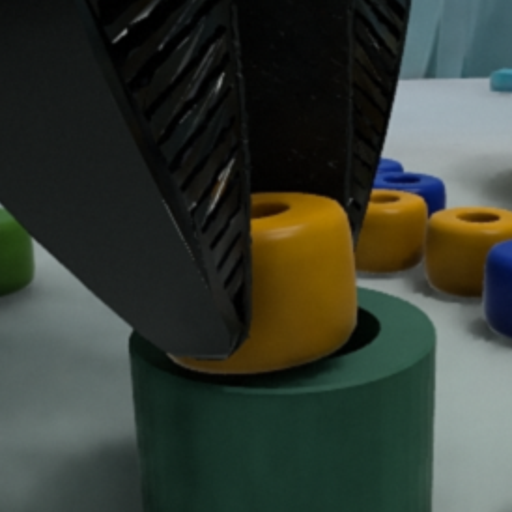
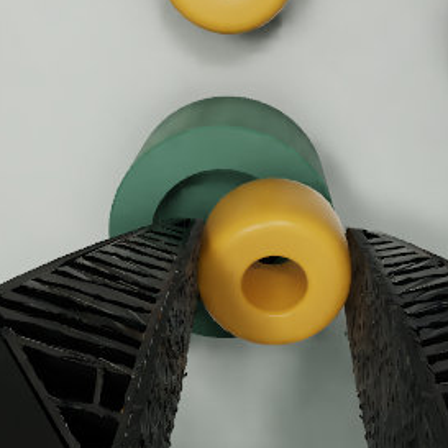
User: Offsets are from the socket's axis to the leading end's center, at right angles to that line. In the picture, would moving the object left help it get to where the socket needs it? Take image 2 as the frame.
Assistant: Yes
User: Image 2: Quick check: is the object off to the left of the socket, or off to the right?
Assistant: It's off to the right.
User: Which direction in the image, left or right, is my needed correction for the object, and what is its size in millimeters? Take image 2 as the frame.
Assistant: Left, 9.9 mm
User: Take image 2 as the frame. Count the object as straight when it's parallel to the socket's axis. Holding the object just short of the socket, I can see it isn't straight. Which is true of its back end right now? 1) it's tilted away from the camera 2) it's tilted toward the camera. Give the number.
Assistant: 1
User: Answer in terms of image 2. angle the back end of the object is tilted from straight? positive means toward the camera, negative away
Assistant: -4.8°
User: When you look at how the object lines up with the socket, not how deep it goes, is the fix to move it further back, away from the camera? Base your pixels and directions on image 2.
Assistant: Yes
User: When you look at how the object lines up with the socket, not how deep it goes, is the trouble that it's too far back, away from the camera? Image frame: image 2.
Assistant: No
